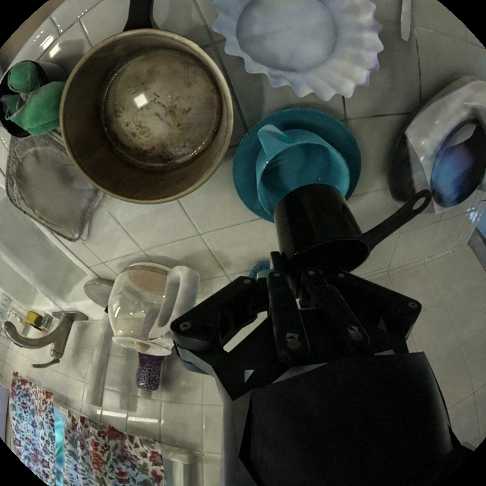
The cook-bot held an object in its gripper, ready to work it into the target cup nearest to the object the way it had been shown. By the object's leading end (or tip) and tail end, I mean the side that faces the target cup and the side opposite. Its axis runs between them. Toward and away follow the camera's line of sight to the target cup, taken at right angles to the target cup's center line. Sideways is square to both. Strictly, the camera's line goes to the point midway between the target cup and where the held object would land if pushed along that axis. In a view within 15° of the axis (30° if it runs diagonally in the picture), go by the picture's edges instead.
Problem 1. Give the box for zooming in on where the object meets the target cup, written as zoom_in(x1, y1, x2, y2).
zoom_in(180, 120, 380, 320)
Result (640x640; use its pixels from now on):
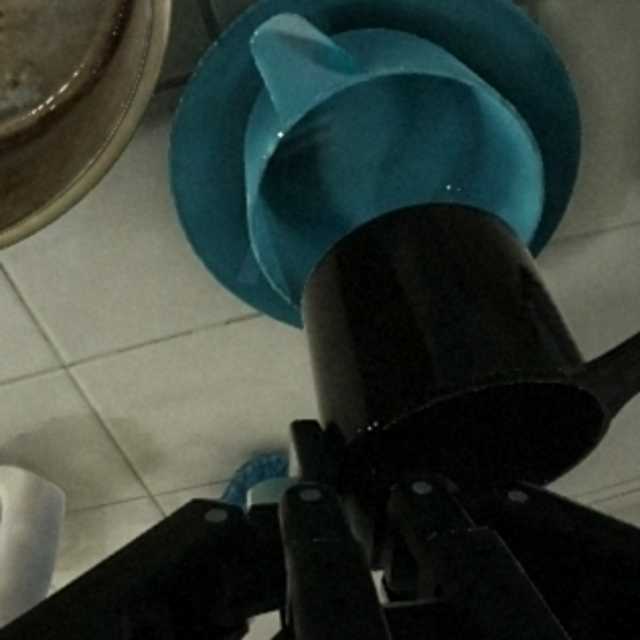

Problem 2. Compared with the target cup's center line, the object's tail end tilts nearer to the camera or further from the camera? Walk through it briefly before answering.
If it were straight, the object would be seen about 42° from end-on
It's seen about 51° from end-on
Its tail end leans 51 - 42 = 9° further from the camera, so its leading end points nearer to the camera
Answer: further

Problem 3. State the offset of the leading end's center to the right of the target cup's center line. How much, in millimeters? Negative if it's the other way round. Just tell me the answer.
-5.8

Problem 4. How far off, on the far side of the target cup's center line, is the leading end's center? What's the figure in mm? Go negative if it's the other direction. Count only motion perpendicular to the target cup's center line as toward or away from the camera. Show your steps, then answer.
Leading end at [414, 284], target cup at [404, 214]
Gap along the axis ≈ 14.3 mm
Pushed straight in, it lands at [402, 256]
Its miss has a component of 37.7 px further from the camera
Scale that way ≈ 2.58 px/mm
Offset = 37.7 / 2.58 = 14.6 mm
Answer: 14.6

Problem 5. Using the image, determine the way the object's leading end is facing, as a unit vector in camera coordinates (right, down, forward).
[-0.08, -0.83, 0.55]
